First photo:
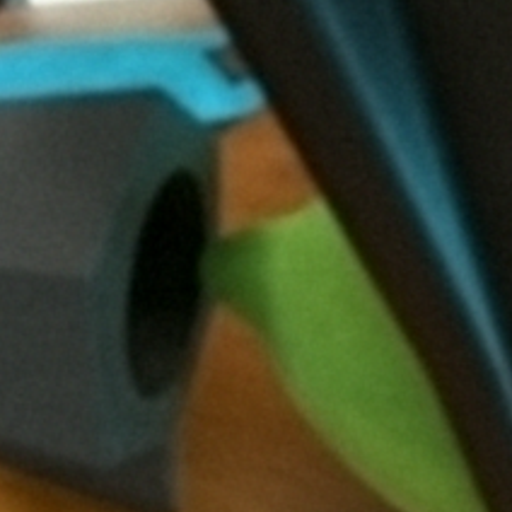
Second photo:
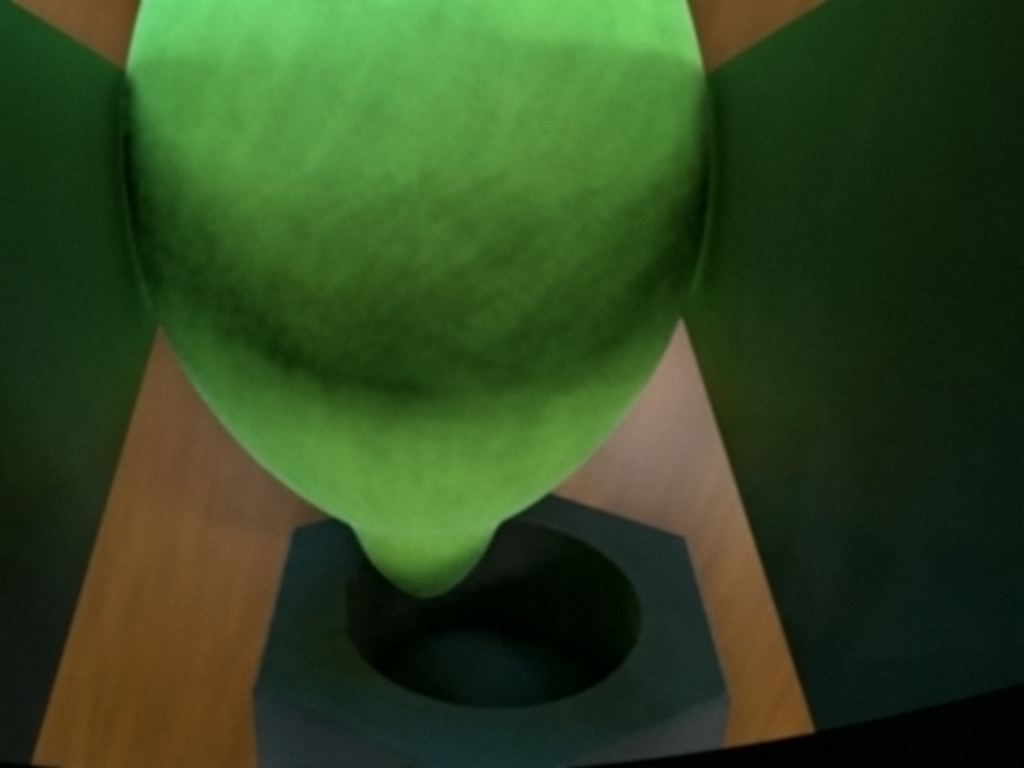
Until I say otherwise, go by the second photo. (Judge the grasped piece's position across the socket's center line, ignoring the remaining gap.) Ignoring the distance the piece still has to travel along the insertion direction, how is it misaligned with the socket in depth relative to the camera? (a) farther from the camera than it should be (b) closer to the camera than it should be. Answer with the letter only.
b
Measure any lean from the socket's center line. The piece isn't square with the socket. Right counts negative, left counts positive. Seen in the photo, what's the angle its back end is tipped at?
2°
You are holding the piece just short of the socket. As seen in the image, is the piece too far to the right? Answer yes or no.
No
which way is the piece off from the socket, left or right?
left
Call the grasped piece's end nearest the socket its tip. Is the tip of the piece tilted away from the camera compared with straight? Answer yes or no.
no
